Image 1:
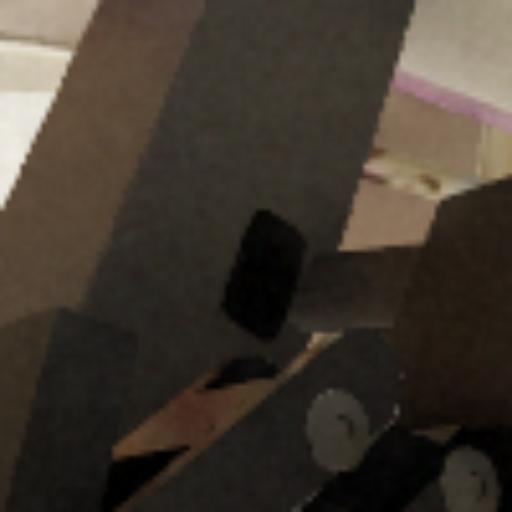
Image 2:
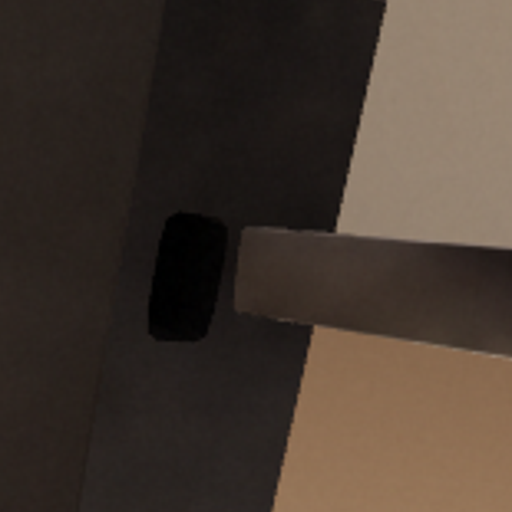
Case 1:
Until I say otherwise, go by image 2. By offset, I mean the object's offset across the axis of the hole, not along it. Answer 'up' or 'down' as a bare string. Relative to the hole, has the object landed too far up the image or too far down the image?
up

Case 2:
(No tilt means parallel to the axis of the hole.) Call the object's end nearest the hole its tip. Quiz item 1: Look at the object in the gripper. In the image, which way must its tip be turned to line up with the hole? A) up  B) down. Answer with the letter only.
A

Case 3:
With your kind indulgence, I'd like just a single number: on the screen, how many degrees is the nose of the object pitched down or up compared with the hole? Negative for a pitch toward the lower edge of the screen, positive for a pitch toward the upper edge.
-10°

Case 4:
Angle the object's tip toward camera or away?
away

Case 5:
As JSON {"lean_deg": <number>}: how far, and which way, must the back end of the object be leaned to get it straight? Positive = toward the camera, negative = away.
{"lean_deg": 3}

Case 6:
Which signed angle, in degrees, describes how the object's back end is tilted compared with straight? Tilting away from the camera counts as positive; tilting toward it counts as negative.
+3°

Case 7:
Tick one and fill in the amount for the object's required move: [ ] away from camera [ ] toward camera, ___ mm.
Away from camera, 1.0 mm

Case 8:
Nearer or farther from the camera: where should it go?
farther

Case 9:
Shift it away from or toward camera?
Away
